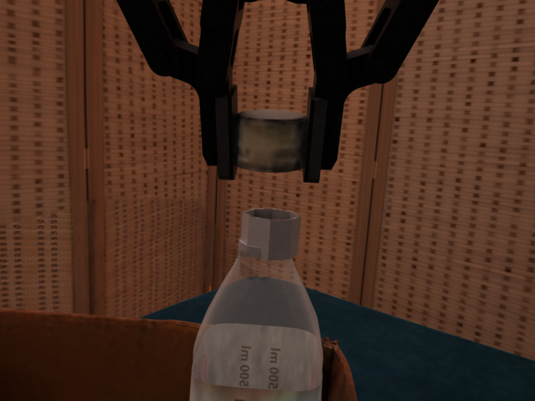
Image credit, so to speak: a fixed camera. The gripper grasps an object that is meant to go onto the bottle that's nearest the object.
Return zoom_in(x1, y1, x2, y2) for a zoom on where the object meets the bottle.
zoom_in(190, 100, 350, 260)
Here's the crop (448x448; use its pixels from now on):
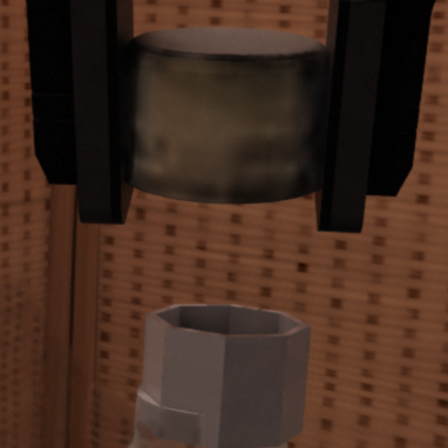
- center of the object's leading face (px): (223, 176)
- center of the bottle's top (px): (228, 319)
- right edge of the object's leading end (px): (326, 179)
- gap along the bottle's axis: 22.9 mm
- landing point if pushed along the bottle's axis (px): (215, 317)
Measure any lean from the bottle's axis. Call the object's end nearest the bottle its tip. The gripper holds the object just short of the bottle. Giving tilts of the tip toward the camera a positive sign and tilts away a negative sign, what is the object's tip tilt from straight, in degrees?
-10°
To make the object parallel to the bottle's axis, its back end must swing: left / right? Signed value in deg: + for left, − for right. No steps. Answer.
-2
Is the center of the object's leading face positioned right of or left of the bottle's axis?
left
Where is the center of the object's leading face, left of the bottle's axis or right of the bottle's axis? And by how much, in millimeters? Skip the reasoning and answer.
left, 2.1 mm
